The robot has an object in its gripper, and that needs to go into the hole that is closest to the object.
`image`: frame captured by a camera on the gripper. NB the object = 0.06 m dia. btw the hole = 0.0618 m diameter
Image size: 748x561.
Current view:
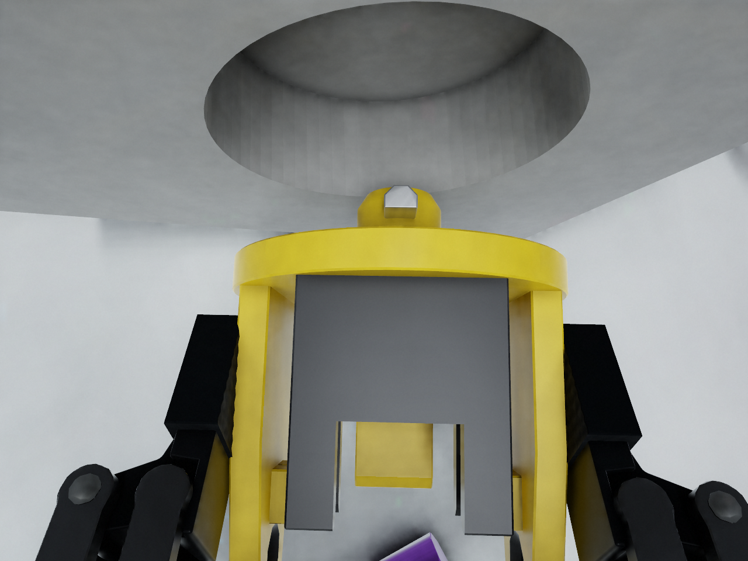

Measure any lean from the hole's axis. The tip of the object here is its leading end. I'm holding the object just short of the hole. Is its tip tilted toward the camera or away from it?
Toward the camera.

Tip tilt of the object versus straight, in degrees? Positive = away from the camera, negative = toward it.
-1.7°

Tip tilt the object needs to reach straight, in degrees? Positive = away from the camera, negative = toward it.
+1.7°

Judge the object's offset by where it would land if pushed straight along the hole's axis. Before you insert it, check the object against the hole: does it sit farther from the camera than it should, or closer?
Farther

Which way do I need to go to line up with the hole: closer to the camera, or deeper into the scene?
Closer to the camera.

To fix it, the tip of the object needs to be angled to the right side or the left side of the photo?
It needs to be angled to the left side.

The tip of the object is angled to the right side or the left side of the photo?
It is angled to the right side.

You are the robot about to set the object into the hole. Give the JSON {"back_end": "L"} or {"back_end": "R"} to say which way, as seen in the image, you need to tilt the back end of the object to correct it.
{"back_end": "R"}
